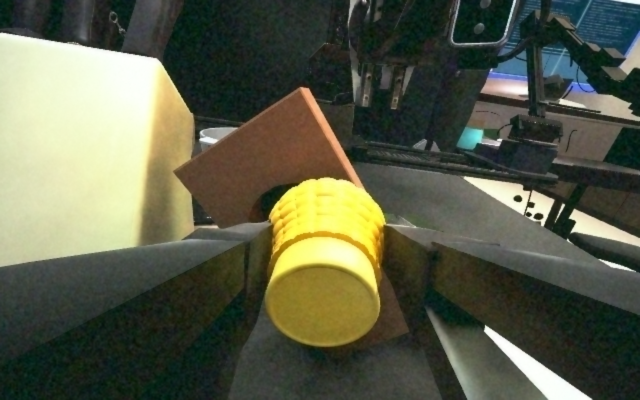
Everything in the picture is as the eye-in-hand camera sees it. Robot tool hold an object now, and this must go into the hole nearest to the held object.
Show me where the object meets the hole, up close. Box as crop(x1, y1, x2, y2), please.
crop(140, 60, 440, 360)
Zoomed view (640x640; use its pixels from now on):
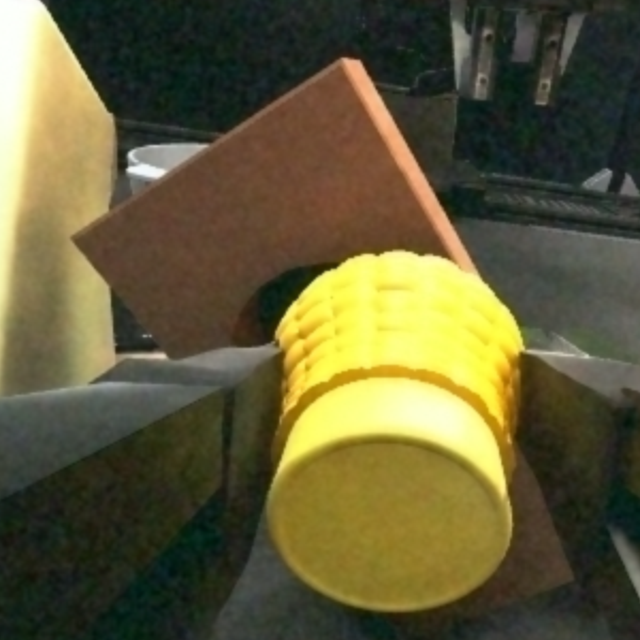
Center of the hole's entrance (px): [334, 362]
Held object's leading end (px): [398, 358]
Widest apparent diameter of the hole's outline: 209 px
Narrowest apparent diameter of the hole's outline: 182 px
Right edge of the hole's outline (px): [438, 377]
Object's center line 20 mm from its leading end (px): [393, 434]
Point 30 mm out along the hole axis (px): [309, 464]
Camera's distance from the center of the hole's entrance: 10.8 cm
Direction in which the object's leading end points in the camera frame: [0.06, -0.40, 0.91]
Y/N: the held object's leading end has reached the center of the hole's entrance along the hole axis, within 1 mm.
No
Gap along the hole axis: 0.014 m
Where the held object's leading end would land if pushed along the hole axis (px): [399, 322]
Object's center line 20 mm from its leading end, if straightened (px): [396, 432]
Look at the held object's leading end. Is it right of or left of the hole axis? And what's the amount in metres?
0.011 m right
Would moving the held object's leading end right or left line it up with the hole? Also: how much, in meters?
0.011 m left
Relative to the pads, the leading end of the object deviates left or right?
Right
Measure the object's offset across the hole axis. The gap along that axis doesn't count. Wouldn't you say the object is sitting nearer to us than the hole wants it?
Yes
